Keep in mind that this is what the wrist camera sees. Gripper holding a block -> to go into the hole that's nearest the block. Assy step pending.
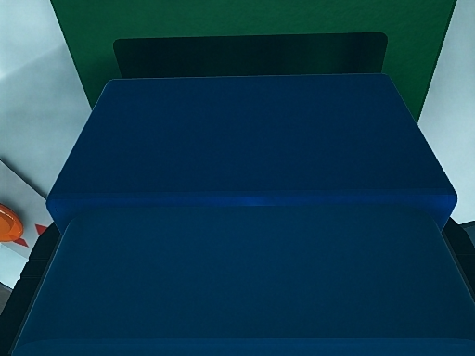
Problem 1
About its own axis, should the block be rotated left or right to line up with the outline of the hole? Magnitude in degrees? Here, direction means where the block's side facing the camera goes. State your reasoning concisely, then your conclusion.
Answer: Across its leading end, its midline runs from (136, 178) to (362, 174)
Matched to the hole, that would run from (137, 180) to (362, 172)
So it's rolled about 2° right
Answer: left, 2°
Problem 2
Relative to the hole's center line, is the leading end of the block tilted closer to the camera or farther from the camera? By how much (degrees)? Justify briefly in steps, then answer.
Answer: Leading end at (248, 176)
30 mm back along its center line: (249, 269)
If it were straight, that would be at (239, 268)
The difference has a component of 0.1 px closer to the camera
At about 2.54 px/mm, that's 0.1 / 2.54 = 0.0 mm
Its back end leans asin(0.0 / 30) = 0° that way
Answer: 0°
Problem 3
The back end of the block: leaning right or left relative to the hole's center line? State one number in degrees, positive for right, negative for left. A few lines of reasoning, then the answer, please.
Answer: Leading end at (248, 176)
30 mm back along its center line: (249, 269)
If it were straight, that would be at (239, 268)
The difference has a component of 9.8 px right
At about 4.53 px/mm, that's 9.8 / 4.53 = 2.2 mm
Its back end leans asin(2.2 / 30) = 4° that way, so its leading end points left
Answer: +4
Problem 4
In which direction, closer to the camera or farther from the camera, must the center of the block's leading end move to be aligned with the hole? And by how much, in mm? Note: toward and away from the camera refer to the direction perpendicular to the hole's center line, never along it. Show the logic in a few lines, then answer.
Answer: Leading end at (248, 176), hole at (250, 145)
Gap along the axis ≈ 12.1 mm
Pushed straight in, it lands at (250, 149)
Its miss has a component of 3.4 px farther from the camera
Scale that way ≈ 2.6 px/mm
Offset = 3.4 / 2.6 = 1.3 mm
Answer: closer, 1.3 mm
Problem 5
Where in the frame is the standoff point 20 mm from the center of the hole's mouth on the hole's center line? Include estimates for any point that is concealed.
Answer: (245, 193)
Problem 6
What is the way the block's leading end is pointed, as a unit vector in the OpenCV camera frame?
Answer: [0.01, -0.69, 0.73]
